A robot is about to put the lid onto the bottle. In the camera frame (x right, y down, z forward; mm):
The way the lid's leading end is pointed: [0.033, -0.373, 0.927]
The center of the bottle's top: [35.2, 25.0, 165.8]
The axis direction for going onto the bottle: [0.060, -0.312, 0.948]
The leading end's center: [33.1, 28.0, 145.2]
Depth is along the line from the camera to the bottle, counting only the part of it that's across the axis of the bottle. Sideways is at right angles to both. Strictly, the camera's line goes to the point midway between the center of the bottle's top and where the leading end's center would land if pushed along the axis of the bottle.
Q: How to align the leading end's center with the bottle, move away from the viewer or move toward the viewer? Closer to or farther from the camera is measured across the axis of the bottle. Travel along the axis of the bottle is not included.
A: away

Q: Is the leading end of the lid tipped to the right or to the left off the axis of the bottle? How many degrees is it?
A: 0 degrees

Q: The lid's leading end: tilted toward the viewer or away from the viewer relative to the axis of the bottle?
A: toward
